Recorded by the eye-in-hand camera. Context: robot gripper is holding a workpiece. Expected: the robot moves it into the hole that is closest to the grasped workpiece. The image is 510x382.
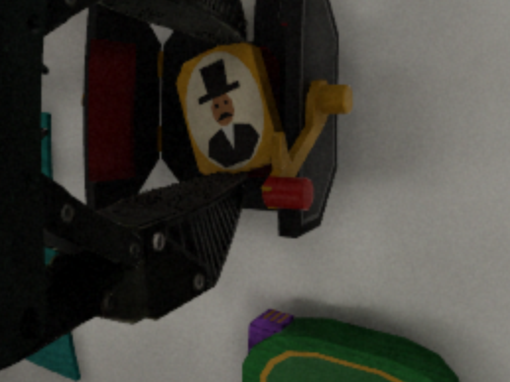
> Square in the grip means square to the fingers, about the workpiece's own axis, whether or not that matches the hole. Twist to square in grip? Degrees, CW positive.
+20°
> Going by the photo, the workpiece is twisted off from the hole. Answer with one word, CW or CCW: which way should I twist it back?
CW
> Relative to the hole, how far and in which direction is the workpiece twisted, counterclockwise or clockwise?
It's twisted 19° counterclockwise.
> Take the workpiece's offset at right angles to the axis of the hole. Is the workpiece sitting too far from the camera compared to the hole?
No
